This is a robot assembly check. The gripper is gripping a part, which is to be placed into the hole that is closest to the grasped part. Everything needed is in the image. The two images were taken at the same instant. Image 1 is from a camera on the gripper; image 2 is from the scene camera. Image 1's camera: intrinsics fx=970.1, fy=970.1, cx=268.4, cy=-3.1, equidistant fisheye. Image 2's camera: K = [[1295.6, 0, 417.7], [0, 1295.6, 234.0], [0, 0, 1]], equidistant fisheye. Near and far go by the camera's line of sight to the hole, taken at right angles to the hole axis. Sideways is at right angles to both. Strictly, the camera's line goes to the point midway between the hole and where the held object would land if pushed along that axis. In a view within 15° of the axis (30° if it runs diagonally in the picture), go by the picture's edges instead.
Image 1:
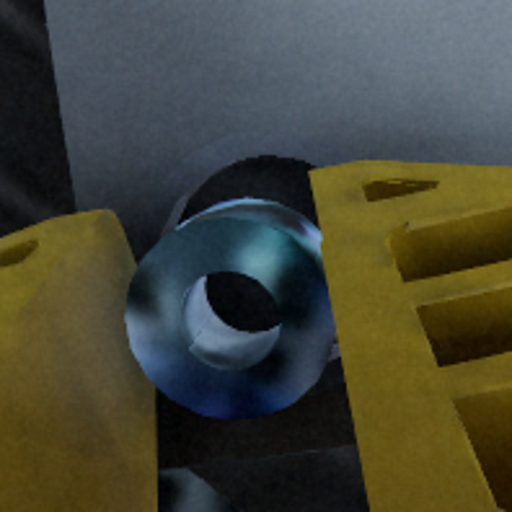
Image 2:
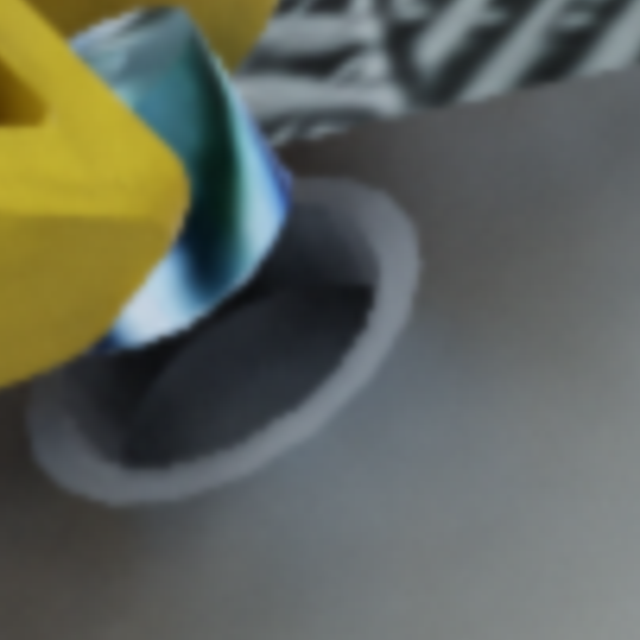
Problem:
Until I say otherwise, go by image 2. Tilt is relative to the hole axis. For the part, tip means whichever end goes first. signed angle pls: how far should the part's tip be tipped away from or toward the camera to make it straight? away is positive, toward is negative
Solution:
+4°
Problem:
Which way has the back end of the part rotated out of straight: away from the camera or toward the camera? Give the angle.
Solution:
Away from the camera, 4°
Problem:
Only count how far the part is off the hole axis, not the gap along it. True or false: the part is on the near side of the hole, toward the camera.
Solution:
False
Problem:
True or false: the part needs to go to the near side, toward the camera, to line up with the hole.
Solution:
True
